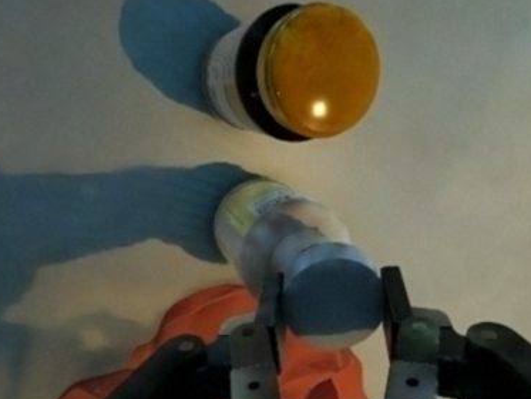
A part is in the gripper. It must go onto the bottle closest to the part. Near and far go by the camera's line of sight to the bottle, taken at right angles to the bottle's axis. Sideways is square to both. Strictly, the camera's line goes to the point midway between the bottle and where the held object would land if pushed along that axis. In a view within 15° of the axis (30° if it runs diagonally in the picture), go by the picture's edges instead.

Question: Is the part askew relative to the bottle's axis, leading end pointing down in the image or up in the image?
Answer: Up
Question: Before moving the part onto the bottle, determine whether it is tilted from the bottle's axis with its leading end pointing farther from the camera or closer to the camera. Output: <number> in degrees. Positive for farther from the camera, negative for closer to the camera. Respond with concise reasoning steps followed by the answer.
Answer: Leading end at (330, 287)
10 mm back along its center line: (333, 299)
If it were straight, that would be at (341, 297)
The difference has a component of 3.7 px closer to the camera
At about 2.14 px/mm, that's 3.7 / 2.14 = 1.7 mm
Its tail end leans asin(1.7 / 10) = 10° that way, so its leading end points farther from the camera
Answer: 10
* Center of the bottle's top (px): (320, 278)
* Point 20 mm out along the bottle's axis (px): (340, 295)
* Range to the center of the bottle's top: 19.1 cm
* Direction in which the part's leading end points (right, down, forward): [-0.04, -0.47, 0.88]
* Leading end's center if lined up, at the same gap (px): (331, 287)
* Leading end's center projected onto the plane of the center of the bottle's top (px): (319, 278)
